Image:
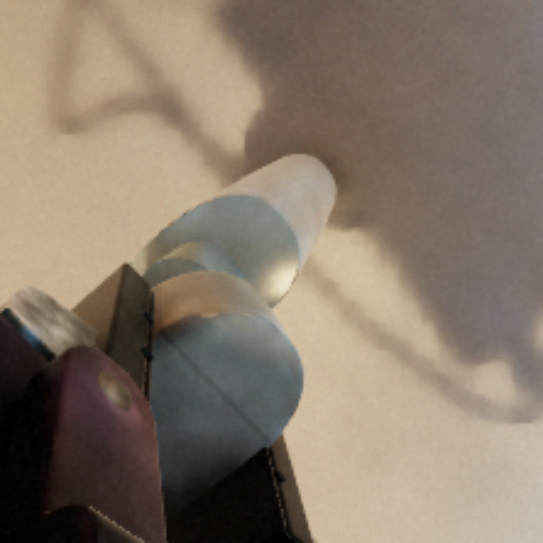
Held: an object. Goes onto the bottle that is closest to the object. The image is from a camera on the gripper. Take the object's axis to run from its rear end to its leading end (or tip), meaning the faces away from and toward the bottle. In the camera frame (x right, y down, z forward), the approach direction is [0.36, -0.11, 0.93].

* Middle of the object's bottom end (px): (159, 376)
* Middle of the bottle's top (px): (180, 302)
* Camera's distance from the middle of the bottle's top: 11.6 cm
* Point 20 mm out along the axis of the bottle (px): (139, 341)
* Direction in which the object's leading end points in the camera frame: [-0.03, -0.09, 1.00]
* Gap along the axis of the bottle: 13.8 mm
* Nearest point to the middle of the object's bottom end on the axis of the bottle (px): (153, 328)
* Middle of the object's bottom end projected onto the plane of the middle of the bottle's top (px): (184, 347)
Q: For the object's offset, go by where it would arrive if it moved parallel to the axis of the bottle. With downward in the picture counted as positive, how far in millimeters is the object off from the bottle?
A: +9.1 mm
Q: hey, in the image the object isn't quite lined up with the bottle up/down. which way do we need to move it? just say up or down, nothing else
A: up
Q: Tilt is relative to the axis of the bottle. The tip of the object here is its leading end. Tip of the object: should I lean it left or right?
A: Right.
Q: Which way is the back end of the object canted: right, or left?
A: It's canted right.
